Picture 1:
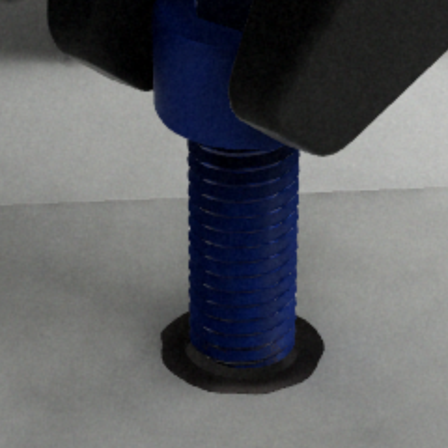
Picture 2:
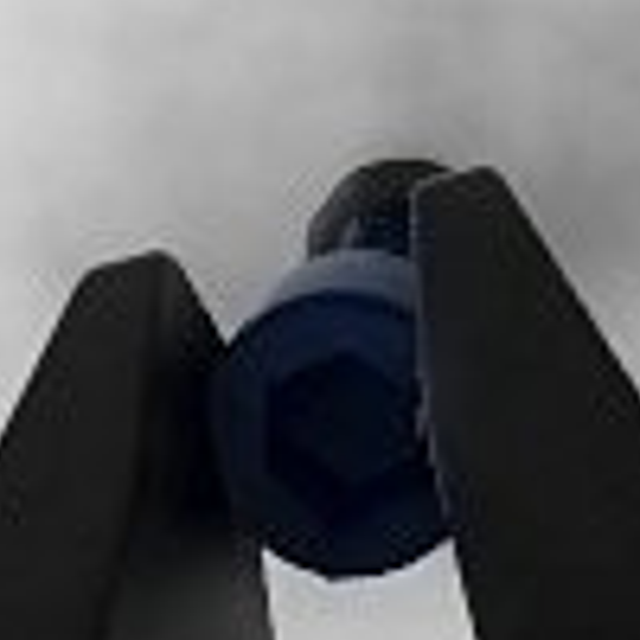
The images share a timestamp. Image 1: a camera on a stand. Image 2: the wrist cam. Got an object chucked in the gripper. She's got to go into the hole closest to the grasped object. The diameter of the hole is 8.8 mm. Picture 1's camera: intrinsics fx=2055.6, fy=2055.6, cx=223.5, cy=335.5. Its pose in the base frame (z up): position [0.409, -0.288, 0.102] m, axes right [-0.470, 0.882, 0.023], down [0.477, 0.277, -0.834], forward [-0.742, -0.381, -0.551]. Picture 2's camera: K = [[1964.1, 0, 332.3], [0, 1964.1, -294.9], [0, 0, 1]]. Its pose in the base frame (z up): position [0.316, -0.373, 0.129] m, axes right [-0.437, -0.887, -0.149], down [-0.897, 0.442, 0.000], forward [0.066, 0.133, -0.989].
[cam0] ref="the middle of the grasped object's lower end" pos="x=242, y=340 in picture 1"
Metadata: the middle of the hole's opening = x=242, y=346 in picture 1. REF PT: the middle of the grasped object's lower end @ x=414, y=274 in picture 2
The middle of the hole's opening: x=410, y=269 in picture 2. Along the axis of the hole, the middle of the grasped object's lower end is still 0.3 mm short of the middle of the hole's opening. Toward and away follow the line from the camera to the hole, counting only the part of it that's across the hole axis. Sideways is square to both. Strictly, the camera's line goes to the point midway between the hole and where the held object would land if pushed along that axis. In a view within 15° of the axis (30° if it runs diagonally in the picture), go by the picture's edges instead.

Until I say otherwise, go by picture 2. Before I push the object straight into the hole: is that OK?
Yes. It's lined up and straight, so push it straight in.
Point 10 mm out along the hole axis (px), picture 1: x=245, y=234
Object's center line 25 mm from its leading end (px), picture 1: x=244, y=48
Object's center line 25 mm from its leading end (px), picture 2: x=352, y=412
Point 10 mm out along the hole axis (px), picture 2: x=390, y=322
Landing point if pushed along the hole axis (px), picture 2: x=414, y=272
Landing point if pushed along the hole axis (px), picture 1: x=242, y=343
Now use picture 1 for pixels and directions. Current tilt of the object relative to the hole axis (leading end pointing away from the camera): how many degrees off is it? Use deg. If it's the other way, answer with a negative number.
1
